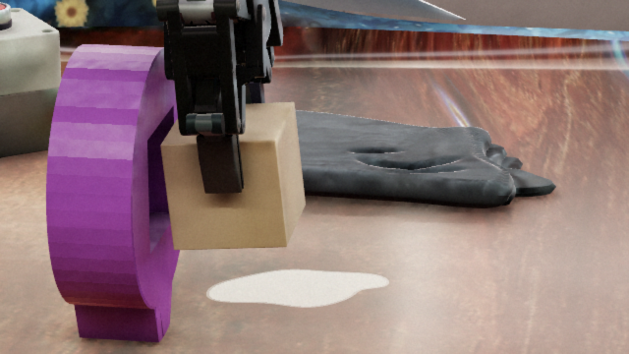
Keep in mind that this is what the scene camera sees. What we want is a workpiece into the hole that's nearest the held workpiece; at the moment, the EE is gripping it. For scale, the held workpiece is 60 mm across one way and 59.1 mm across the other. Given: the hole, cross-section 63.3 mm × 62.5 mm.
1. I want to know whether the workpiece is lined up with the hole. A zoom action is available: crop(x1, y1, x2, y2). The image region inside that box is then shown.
crop(70, 70, 330, 330)
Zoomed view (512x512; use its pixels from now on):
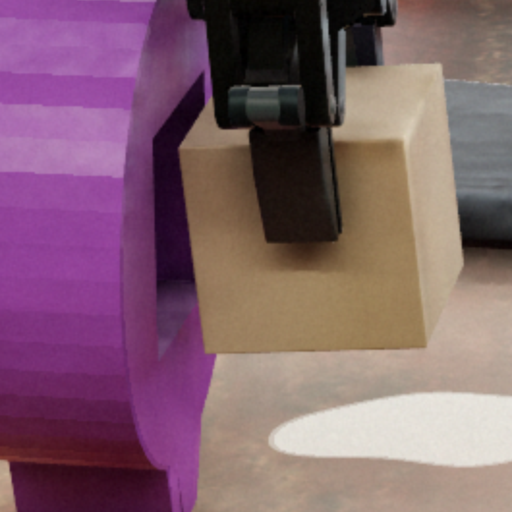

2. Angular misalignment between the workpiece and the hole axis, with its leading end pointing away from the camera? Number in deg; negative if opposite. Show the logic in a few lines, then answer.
If it were straight, the workpiece would be seen about 78° from end-on
It's seen about 76° from end-on
Its tail end leans 78 - 76 = 2° closer to the camera, so its leading end points farther from the camera
So: 2

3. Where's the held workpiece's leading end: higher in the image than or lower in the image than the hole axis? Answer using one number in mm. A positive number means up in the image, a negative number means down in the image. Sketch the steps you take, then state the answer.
Leading end at [214, 211], hole at [181, 213]
Gap along the axis ≈ 9.0 mm
Pushed straight in, it lands at [182, 209]
Its miss has a component of 3.8 px up in the image
Scale that way ≈ 3.71 px/mm
Offset = 3.8 / 3.71 = 1.0 mm
So: 1.0
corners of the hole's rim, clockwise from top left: [204, 68], [208, 283], [158, 362], [152, 139]
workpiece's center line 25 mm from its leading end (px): [305, 208]
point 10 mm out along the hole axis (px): [217, 215]
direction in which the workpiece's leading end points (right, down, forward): [-0.98, 0.03, 0.19]
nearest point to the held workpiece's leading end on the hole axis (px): [213, 215]
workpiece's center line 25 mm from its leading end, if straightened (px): [305, 216]
